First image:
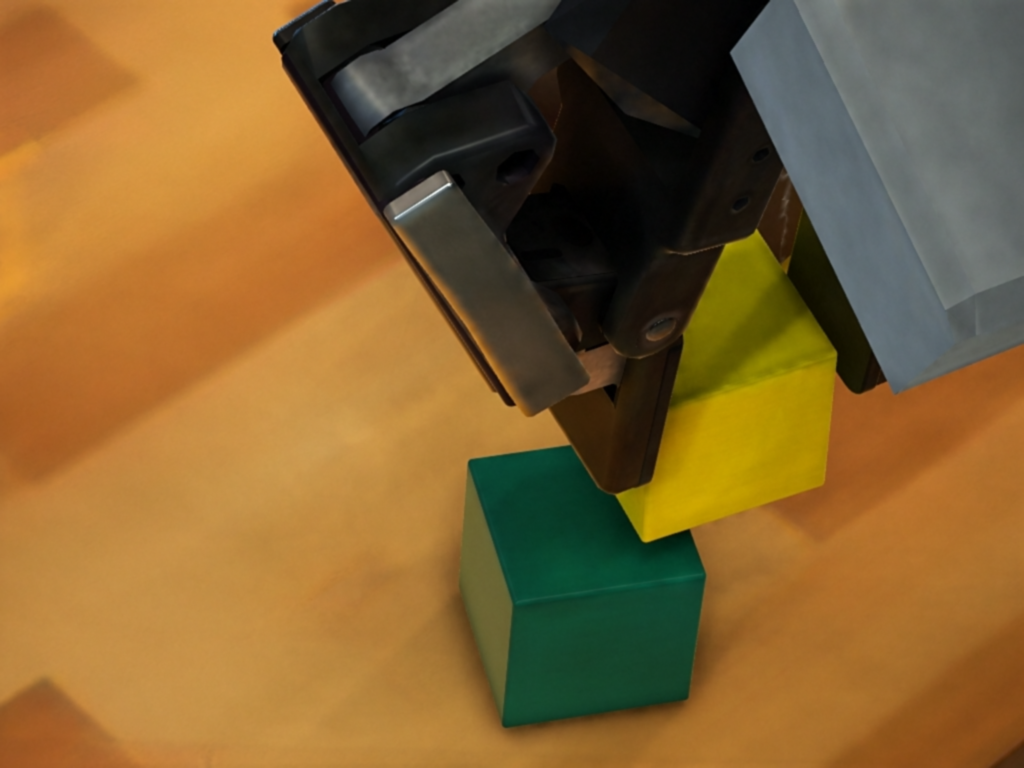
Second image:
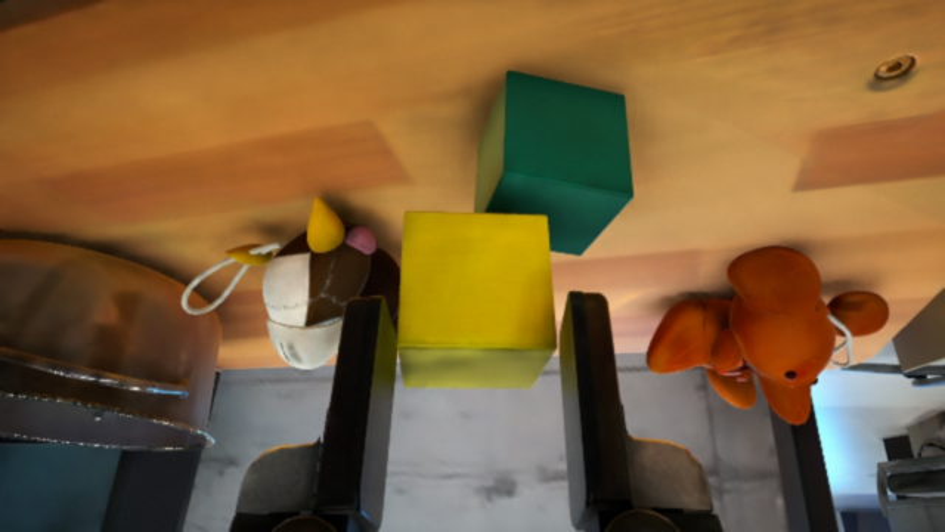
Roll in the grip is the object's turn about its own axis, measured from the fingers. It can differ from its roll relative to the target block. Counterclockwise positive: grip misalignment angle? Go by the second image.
-5.8°
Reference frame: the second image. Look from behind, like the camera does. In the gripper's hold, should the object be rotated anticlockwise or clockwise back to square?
It should be rotated anticlockwise by 5.8 degrees.
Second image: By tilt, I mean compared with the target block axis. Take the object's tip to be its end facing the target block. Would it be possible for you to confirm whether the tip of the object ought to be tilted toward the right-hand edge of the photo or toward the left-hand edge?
It ought to be tilted toward the right-hand edge.
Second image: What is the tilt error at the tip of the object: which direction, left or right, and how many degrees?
Left, 3.4°
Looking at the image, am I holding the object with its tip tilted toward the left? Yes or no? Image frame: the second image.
Yes
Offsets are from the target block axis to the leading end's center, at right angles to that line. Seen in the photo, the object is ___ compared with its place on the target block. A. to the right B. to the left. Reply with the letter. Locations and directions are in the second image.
B
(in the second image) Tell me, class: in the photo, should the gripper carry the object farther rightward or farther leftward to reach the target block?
It should carry it farther rightward.
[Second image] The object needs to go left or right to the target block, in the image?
Right
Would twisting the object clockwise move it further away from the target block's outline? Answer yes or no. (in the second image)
No
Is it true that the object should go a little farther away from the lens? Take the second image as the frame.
Yes
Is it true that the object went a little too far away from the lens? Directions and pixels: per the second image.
No
